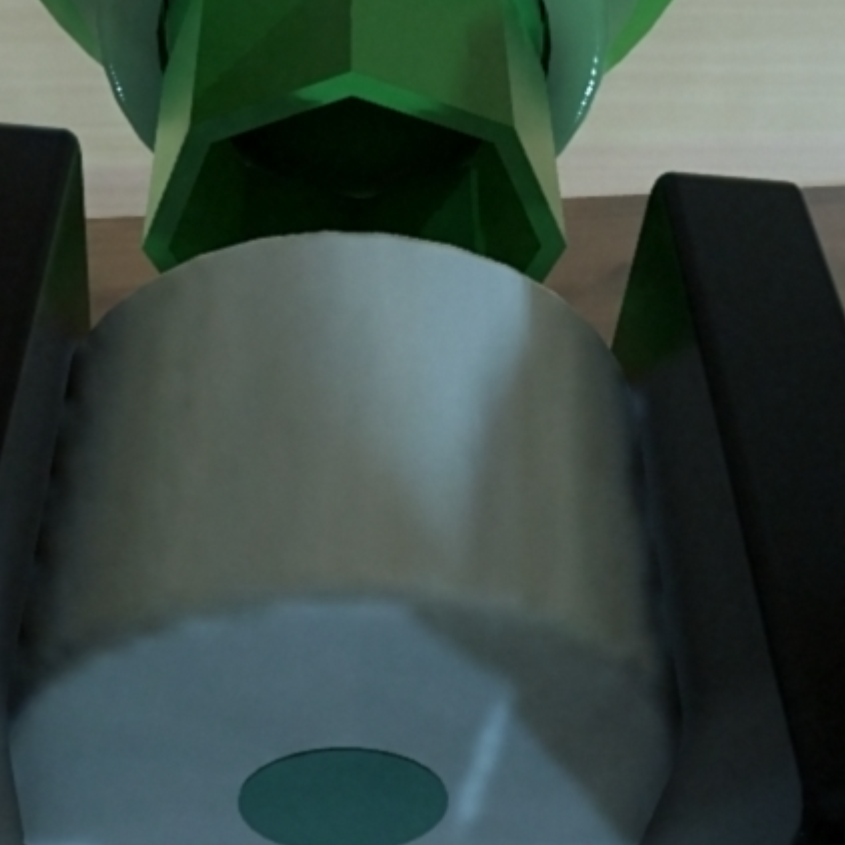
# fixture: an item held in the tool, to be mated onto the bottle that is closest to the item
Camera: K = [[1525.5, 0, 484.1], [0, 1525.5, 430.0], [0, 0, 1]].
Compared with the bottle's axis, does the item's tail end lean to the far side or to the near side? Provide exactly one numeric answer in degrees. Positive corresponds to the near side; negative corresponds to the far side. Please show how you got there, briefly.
If it were straight, the item would be seen about 50° from end-on
It's seen about 48° from end-on
Its tail end leans 50 - 48 = 2° to the near side, so its leading end points to the far side
=> 2
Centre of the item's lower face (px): x=349, y=445
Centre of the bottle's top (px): x=356, y=247
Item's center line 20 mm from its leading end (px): x=343, y=790
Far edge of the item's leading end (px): x=349, y=614
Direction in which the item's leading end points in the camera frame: [-0.05, -0.74, 0.67]
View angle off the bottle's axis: 43°
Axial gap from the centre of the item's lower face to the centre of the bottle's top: 15.2 mm
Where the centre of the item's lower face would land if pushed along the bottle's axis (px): x=350, y=246
